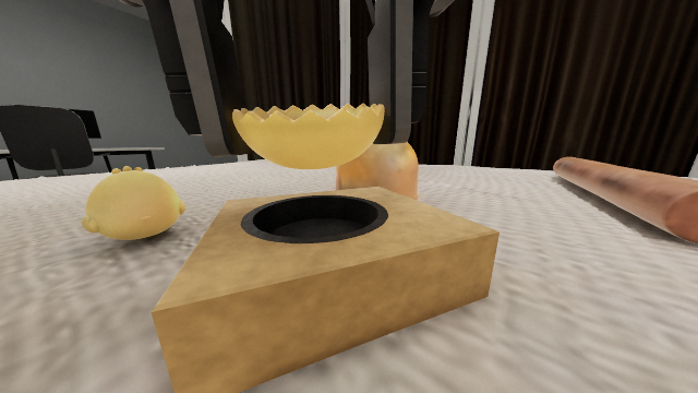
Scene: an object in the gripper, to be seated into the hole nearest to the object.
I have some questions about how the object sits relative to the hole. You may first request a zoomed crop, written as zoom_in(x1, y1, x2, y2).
zoom_in(160, 70, 410, 320)
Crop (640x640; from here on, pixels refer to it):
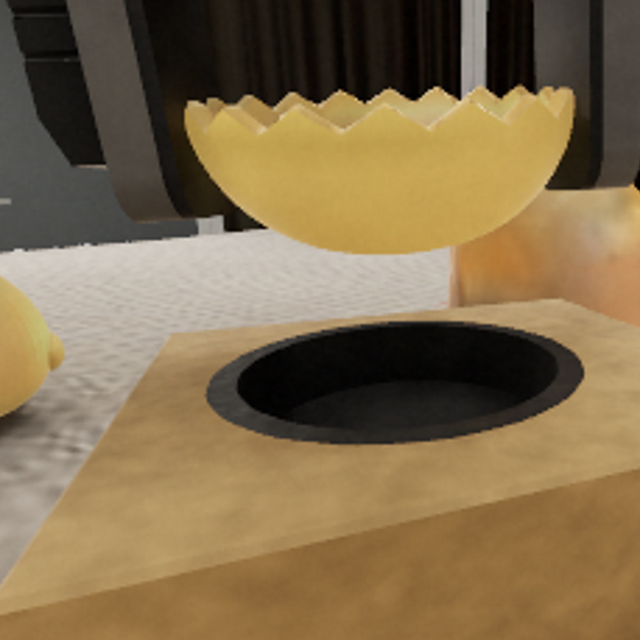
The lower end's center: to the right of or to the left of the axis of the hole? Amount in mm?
Right, 0.5 mm
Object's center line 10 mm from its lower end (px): (394, 163)
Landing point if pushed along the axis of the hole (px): (406, 361)
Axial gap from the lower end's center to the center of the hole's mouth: 18.8 mm
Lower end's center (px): (401, 235)
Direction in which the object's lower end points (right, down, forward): [0.03, 0.90, 0.43]
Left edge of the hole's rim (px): (241, 371)
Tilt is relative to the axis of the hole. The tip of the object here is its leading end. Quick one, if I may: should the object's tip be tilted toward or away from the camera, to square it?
Toward
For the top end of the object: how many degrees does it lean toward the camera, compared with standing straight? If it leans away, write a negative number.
+11°
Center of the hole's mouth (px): (403, 362)
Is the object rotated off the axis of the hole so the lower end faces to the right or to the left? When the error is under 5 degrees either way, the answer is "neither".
neither
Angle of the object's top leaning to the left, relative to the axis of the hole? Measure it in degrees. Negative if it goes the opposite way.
+3
